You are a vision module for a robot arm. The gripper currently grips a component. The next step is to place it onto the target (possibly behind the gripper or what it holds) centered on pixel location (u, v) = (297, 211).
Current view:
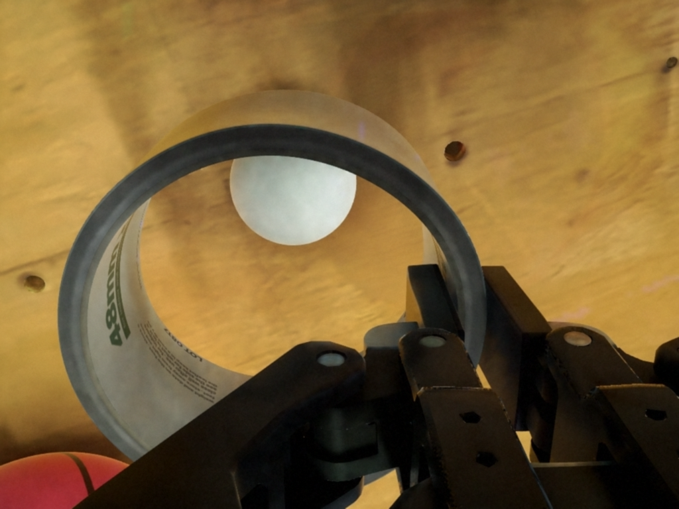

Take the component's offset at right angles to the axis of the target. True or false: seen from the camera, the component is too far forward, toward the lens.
False
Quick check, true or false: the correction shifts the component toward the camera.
True
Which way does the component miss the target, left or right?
left
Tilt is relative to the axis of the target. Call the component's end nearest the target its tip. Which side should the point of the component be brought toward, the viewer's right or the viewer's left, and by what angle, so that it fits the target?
The viewer's left, 4°
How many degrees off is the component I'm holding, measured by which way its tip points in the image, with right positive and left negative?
4°
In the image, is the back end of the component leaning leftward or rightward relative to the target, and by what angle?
Leftward, 4°
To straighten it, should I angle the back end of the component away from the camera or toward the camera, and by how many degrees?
Away from the camera, 12 degrees
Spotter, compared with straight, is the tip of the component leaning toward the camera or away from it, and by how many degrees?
Away from the camera, 12°
